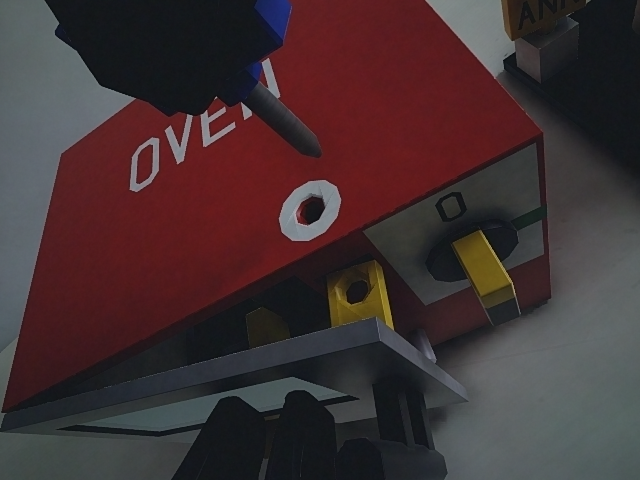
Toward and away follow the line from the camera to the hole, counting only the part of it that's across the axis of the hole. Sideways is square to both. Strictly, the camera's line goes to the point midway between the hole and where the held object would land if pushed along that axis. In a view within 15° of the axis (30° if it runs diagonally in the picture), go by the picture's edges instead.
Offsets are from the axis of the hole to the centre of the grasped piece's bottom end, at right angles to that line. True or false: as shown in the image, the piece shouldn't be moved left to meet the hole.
False
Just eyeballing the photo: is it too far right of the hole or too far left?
It's too far right.
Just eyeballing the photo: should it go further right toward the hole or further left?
It should go further left.
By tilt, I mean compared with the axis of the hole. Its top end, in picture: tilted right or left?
left
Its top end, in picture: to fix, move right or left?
right
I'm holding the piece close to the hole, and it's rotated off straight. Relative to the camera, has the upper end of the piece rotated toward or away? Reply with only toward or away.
away
